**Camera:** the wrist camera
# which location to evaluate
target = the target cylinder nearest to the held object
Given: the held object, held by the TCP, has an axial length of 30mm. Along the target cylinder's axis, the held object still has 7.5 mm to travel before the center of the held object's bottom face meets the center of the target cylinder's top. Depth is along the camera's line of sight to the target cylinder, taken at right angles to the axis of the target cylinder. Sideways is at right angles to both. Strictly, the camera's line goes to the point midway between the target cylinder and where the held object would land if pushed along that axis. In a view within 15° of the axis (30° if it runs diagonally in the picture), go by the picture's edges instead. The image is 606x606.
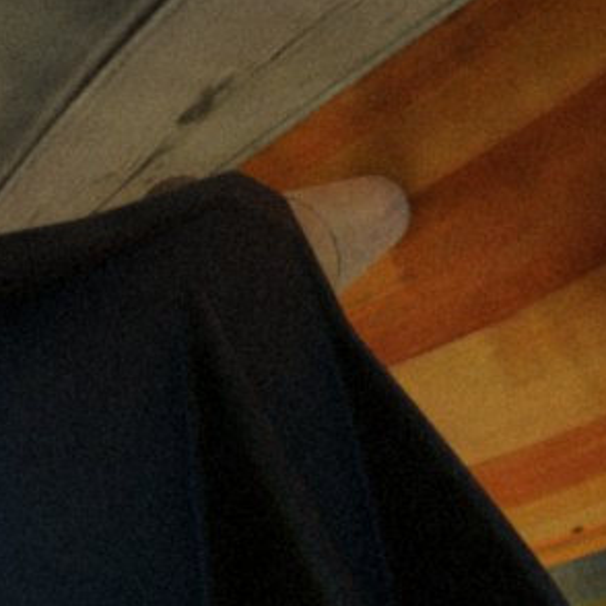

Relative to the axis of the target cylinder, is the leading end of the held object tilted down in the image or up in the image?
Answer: Down
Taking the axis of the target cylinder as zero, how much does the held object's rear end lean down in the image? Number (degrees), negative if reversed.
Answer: -17.0
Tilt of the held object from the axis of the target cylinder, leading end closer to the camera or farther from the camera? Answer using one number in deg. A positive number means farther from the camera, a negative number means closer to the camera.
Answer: -2.9
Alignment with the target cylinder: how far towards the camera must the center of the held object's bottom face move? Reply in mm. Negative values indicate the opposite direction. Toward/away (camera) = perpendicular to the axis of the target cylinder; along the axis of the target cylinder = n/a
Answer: -3.1
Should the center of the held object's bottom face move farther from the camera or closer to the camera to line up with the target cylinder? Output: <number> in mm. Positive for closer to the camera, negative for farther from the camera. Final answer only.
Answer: -3.1
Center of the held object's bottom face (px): x=276, y=268
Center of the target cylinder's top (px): x=277, y=261
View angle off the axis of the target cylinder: 28.6°
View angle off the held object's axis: 35.5°
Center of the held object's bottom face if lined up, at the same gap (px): x=261, y=269
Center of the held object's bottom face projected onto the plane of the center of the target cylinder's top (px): x=290, y=261
